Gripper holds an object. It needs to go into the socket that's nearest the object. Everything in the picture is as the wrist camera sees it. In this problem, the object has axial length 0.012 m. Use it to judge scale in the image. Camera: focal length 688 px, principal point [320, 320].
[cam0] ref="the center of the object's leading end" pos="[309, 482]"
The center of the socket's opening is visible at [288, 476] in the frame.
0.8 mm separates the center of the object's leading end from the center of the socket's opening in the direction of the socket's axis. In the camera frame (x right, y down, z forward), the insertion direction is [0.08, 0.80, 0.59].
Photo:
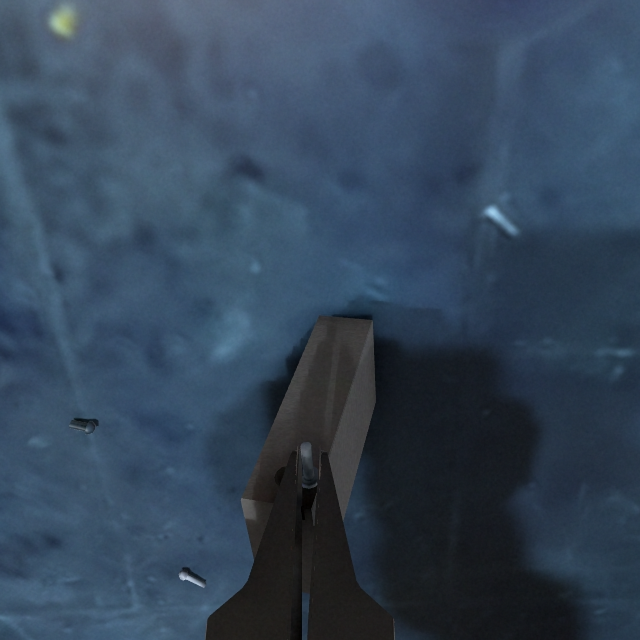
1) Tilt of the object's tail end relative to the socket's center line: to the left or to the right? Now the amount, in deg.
0.3 deg right
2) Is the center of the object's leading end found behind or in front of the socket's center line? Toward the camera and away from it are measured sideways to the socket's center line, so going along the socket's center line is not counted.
in front
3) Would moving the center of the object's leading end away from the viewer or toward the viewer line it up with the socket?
away
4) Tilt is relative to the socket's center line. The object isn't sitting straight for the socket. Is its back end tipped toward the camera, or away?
Toward
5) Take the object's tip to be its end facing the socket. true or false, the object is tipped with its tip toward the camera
false
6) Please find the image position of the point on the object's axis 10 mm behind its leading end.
[306, 450]
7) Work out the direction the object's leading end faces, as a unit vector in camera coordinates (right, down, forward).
[0.06, 0.75, 0.66]
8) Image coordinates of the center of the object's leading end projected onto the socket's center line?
[288, 474]
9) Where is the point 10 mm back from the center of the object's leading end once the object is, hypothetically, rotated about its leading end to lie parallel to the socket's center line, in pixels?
[305, 447]
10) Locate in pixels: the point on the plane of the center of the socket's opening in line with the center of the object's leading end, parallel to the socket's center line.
[310, 485]
